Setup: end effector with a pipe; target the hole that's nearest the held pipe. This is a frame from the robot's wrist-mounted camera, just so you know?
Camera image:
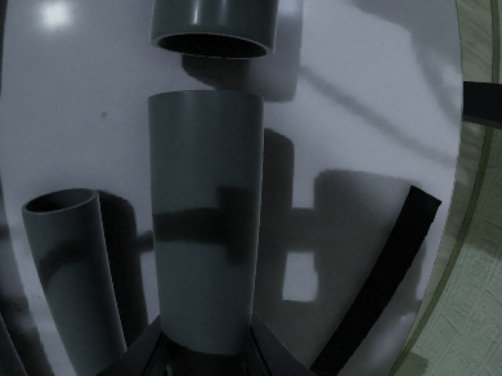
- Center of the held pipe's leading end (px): [205, 96]
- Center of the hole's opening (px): [211, 46]
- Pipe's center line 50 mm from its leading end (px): [205, 289]
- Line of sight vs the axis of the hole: 77.8°
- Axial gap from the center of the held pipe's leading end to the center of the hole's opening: 14 mm
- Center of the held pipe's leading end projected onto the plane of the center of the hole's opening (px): [211, 37]
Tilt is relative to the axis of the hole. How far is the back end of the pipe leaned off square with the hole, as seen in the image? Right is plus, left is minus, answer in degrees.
5.2°
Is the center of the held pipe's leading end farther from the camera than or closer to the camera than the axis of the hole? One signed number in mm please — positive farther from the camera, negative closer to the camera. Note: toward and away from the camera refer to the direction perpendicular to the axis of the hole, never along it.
-11
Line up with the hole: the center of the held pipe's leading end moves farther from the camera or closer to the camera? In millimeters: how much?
Farther, 11 mm
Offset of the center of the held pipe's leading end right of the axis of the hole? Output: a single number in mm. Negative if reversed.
0
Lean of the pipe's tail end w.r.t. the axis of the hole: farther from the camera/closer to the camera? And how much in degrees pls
Closer, 3.6°
